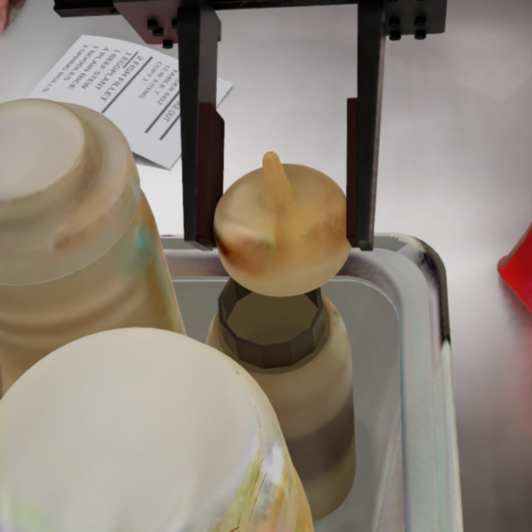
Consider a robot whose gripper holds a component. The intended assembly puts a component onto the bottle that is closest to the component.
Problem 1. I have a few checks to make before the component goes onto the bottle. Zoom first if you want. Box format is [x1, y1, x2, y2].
[180, 70, 510, 400]
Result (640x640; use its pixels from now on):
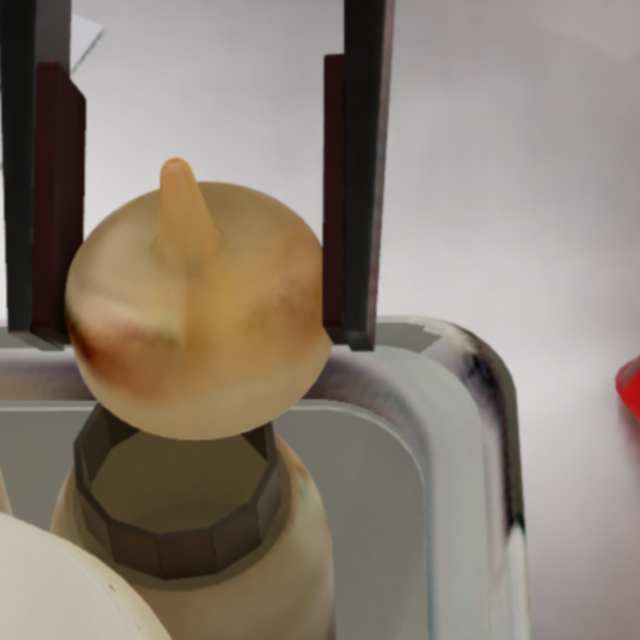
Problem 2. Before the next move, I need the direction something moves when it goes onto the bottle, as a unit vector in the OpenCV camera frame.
[0.09, 0.60, 0.79]
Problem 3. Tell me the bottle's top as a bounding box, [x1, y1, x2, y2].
[72, 370, 277, 540]
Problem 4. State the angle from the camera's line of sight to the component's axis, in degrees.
36.7
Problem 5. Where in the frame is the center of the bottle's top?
(174, 452)
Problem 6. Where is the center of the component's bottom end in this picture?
(204, 333)
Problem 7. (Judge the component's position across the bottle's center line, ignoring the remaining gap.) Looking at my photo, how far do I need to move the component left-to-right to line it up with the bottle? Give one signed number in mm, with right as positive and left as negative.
-7.7 mm
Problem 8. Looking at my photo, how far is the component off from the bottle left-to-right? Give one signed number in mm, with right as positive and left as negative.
+7.7 mm
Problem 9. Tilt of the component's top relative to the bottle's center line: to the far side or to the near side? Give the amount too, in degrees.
1.9° to the near side
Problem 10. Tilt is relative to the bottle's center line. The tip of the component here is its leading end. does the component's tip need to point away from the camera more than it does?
no
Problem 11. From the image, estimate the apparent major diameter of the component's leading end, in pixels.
261
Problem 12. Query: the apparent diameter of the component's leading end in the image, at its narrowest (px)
208
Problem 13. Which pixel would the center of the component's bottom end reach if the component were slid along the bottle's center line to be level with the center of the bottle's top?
(218, 447)
